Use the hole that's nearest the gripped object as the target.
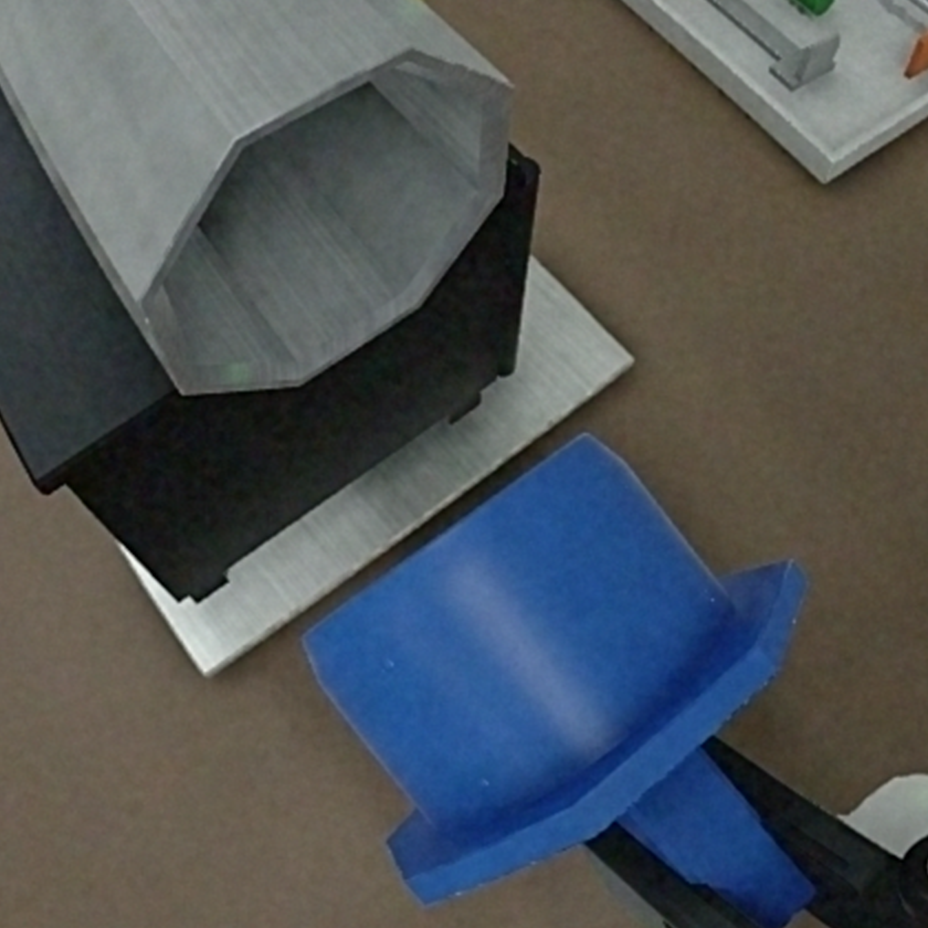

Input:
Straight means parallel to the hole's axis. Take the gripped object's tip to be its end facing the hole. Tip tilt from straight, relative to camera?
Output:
14° toward the camera.
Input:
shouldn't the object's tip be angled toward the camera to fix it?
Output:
no
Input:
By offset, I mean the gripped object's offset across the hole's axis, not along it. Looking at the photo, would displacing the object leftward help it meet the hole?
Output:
No
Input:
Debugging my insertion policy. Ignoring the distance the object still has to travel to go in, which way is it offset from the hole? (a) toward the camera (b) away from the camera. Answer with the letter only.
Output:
b
